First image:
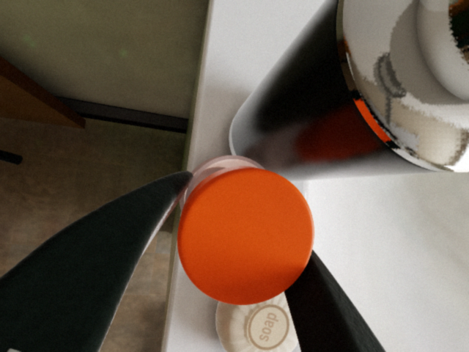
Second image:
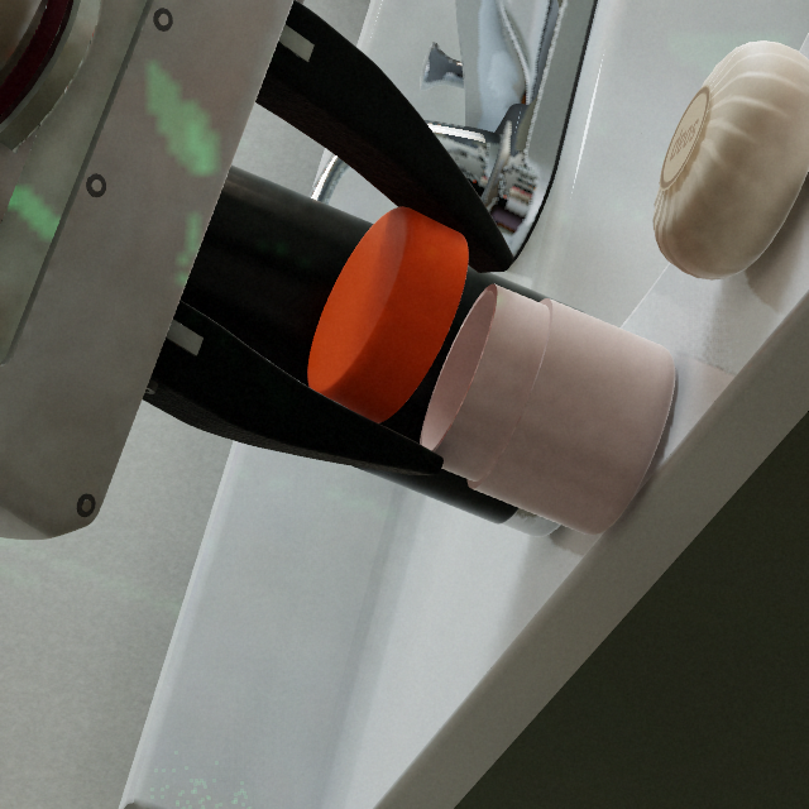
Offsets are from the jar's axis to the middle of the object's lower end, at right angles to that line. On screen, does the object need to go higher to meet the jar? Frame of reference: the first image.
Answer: Yes
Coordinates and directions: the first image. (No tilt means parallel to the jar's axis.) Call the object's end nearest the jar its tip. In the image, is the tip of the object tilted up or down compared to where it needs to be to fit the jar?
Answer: up
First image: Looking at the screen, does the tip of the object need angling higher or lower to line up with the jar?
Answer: Lower
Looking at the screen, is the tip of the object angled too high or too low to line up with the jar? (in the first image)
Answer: Too high
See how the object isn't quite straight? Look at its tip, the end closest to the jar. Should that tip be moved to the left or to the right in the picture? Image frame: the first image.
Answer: Left
